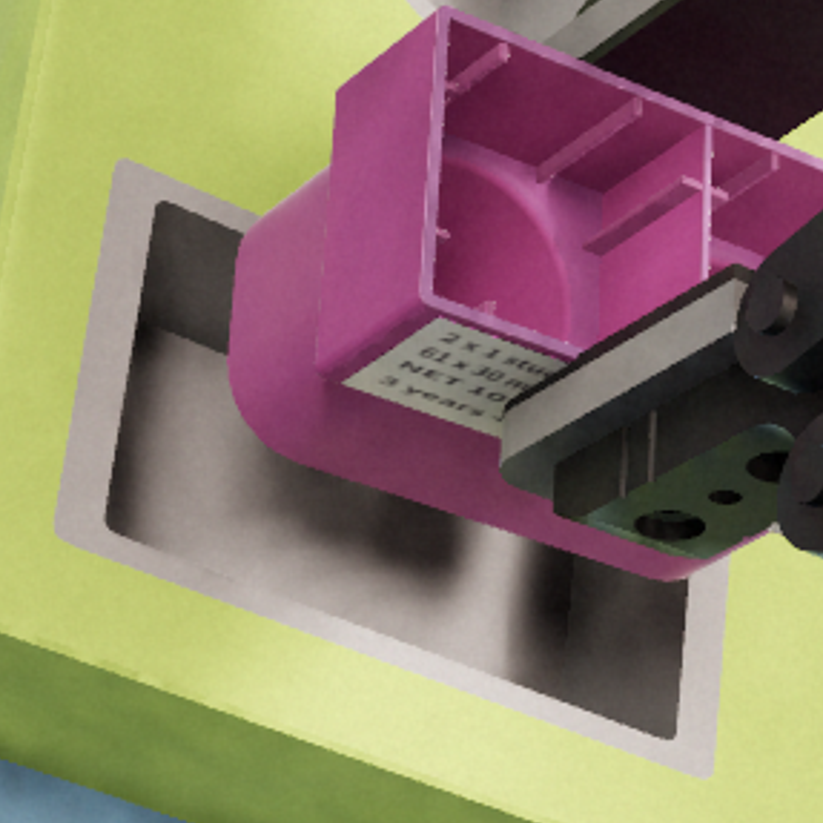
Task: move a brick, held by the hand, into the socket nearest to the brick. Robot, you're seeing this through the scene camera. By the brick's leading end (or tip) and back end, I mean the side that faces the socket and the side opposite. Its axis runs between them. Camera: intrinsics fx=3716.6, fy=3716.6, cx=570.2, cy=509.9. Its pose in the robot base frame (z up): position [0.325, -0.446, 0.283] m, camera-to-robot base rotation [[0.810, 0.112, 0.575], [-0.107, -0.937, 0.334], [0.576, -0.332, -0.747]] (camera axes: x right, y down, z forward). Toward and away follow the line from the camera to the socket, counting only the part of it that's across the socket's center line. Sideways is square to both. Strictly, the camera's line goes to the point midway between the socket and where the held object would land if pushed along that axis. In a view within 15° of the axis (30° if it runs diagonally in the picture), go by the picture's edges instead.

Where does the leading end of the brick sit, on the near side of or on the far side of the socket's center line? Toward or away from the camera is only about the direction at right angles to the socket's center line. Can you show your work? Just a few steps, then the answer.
Leading end at (482, 399), socket at (421, 476)
Gap along the axis ≈ 7.0 mm
Pushed straight in, it lands at (444, 423)
Its miss has a component of 47.9 px to the far side
Scale that way ≈ 7.46 px/mm
Offset = 47.9 / 7.46 = 6.4 mm
=> far side

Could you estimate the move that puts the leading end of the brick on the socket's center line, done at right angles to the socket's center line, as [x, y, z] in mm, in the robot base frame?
[-3.6, -6.3, 0.0]

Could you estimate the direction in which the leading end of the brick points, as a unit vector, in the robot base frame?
[0.00, 0.00, -1.00]

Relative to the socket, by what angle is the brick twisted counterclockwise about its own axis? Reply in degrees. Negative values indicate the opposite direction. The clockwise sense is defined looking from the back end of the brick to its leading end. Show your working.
Across its leading end, its midline runs from (476, 523) to (489, 278)
Matched to the socket, that would run from (469, 520) to (496, 281)
So it's rolled about 4° counterclockwise
=> 4

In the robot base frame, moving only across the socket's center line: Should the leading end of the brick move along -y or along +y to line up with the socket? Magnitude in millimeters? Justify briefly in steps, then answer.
Move toward the bottom of the picture ≈ 3.3 mm, along [0.54, -0.84, 0.00]
Move to the far side ≈ -6.4 mm, along [0.84, 0.54, 0.00]
y: 3.3 × -0.84 + -6.4 × 0.54 = -6.2 mm
=> 6.2 mm -y

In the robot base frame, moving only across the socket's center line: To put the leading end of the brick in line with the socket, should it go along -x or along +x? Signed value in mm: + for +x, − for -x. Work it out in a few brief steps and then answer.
Move toward the bottom of the picture ≈ 3.3 mm, along [0.54, -0.84, 0.00]
Move to the far side ≈ -6.4 mm, along [0.84, 0.54, 0.00]
x: 3.3 × 0.54 + -6.4 × 0.84 = -3.6 mm
=> -3.6

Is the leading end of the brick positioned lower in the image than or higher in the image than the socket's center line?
higher

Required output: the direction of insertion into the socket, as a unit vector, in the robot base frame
[0.00, 0.00, -1.00]
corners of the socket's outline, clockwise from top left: (156, 196), (701, 429), (675, 744), (102, 529)
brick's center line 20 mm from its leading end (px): (596, 326)
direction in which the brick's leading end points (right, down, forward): [-0.57, 0.33, 0.75]
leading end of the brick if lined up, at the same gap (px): (459, 452)
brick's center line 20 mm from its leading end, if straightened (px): (597, 326)
